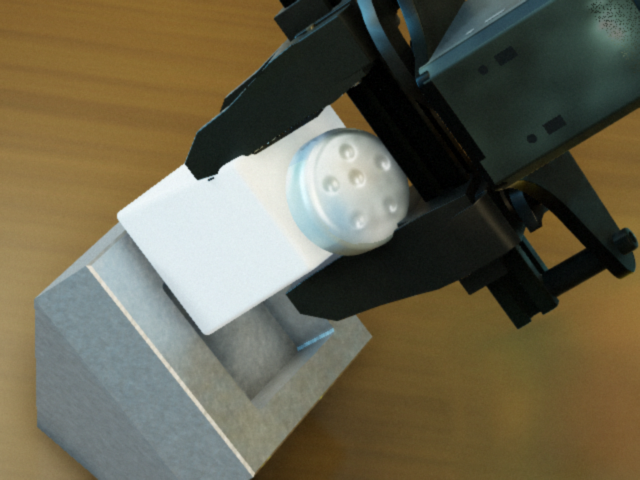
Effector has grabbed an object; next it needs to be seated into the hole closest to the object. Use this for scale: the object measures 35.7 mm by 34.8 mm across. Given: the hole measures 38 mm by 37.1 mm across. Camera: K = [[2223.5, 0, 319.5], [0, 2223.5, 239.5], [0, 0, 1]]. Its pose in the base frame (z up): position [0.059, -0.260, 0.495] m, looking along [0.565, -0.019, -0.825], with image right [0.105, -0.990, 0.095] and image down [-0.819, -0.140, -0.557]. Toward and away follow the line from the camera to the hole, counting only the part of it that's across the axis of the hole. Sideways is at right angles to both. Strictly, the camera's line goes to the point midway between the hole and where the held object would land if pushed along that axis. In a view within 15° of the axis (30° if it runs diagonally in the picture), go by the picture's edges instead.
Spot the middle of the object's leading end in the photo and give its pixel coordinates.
(212, 236)
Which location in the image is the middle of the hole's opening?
(250, 309)
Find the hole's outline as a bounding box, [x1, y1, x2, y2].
[160, 208, 335, 414]
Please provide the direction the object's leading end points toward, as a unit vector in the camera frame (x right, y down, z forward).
[-0.47, 0.21, 0.86]
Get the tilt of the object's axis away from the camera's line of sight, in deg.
28 degrees
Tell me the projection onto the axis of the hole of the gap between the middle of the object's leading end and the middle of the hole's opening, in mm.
7.7 mm
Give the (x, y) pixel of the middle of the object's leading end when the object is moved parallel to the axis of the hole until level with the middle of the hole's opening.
(192, 248)
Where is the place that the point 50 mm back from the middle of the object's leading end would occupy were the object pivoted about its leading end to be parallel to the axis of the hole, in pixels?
(354, 148)
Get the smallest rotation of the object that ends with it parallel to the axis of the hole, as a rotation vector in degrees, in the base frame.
[9, 13, 9]
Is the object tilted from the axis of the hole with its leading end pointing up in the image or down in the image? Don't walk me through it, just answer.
Up
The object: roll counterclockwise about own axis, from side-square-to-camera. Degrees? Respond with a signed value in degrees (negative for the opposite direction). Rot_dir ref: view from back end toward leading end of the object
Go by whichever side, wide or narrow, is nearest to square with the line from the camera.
+12
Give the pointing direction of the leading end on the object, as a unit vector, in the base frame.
[0.27, 0.42, -0.87]
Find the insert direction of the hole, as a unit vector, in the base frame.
[0.00, 0.57, -0.82]
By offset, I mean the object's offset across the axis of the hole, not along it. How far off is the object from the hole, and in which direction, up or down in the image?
19.3 mm up
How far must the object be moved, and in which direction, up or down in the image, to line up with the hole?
19.3 mm down
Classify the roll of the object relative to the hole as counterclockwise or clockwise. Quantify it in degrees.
Clockwise, 2 degrees
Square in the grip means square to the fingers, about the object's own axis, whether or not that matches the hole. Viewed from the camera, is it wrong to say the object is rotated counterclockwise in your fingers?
Yes
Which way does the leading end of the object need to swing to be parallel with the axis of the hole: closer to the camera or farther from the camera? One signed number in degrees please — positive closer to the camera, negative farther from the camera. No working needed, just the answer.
+18
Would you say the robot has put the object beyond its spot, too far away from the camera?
No
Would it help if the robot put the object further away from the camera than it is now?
Yes
